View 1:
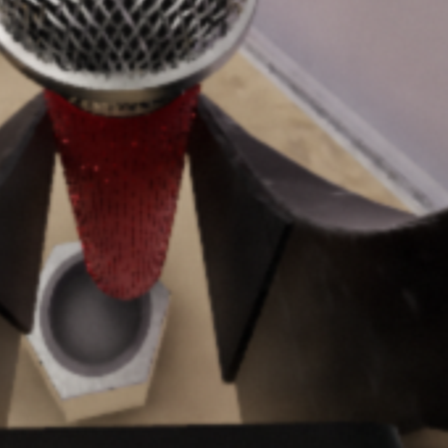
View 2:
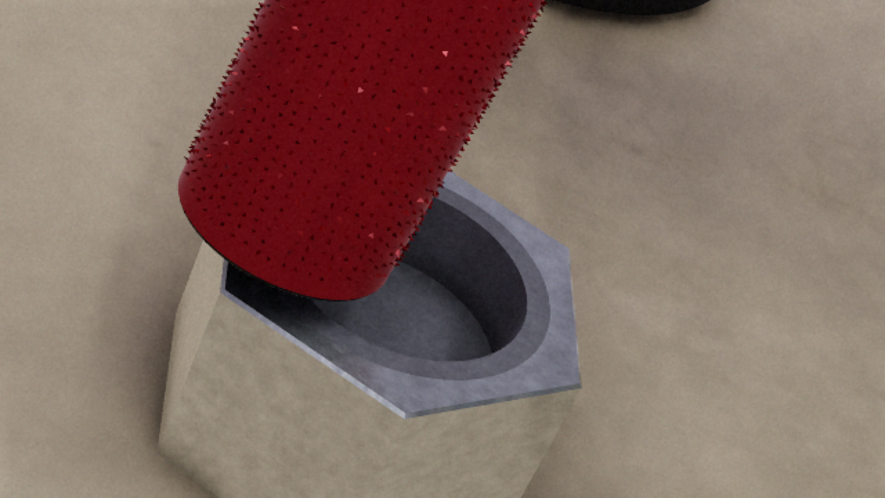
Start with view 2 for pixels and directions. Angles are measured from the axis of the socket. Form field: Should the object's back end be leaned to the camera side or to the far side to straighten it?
The back end should be leaned 8° to the camera side.

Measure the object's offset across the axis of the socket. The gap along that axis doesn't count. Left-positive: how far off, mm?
21.4 mm

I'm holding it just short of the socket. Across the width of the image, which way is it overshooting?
To the left.

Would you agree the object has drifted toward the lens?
Yes

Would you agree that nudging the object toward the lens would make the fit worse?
Yes

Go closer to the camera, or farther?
Farther.

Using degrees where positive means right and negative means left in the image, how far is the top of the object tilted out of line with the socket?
4°

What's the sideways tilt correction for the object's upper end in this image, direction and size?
Left, 4°

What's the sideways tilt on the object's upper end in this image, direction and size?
Right, 4°
